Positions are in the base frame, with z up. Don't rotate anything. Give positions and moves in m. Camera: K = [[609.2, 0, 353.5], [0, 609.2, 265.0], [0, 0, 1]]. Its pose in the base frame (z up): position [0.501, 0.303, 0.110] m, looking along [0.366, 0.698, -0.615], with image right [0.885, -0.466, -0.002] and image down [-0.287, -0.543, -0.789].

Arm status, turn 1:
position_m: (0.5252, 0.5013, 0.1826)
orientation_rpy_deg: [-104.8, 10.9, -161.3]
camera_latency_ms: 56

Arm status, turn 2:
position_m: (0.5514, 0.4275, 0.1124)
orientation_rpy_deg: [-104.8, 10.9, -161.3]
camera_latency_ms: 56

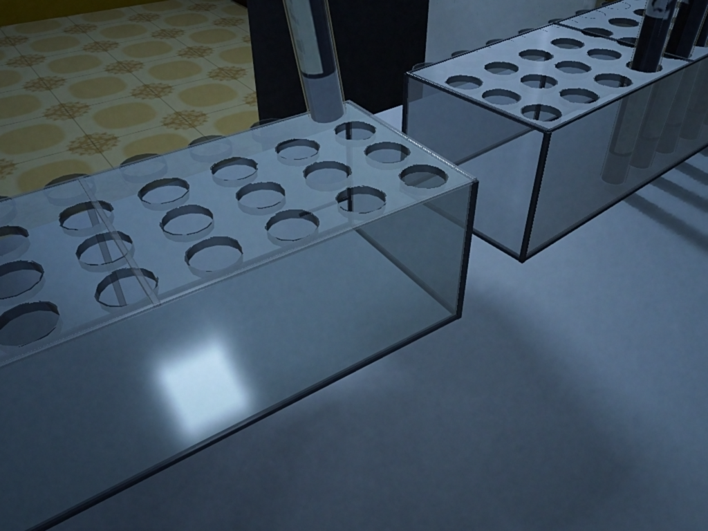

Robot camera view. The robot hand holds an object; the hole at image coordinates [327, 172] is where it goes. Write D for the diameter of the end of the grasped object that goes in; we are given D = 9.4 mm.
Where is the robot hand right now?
(0.5514, 0.4275, 0.1124)
